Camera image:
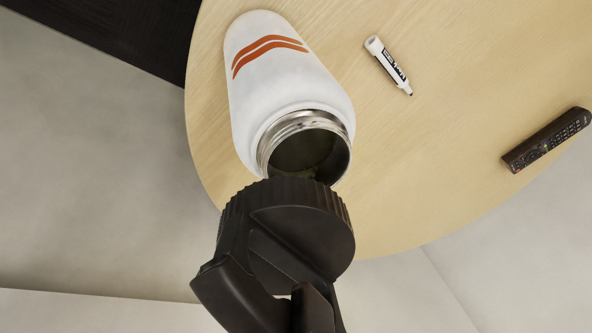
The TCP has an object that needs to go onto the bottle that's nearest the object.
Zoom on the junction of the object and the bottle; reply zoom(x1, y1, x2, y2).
zoom(70, 10, 380, 320)
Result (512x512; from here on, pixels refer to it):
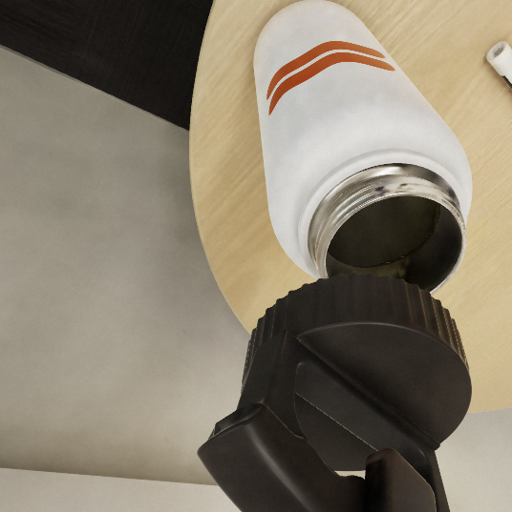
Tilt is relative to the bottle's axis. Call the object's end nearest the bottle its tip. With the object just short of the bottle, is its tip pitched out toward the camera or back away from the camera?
Back away from the camera
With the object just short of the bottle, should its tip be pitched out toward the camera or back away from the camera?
Out toward the camera
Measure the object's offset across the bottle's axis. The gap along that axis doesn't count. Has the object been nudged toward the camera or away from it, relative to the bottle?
Away from it
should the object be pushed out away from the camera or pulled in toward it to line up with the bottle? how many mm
pulled in toward the camera, 3.4 mm
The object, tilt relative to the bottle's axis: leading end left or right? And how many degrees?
right, 8 degrees
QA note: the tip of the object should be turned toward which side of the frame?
Left
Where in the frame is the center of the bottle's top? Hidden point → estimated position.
x=395, y=257
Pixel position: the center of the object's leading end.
x=355, y=356
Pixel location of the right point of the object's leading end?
x=458, y=332
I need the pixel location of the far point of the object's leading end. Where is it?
x=379, y=418
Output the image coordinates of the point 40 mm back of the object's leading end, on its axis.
x=361, y=469
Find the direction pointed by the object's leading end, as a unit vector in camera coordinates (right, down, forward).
[-0.07, -0.57, 0.82]
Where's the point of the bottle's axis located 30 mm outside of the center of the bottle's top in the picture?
x=418, y=312
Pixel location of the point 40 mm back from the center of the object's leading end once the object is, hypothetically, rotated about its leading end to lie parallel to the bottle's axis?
x=384, y=471
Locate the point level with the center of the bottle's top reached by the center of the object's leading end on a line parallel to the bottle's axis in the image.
x=337, y=283
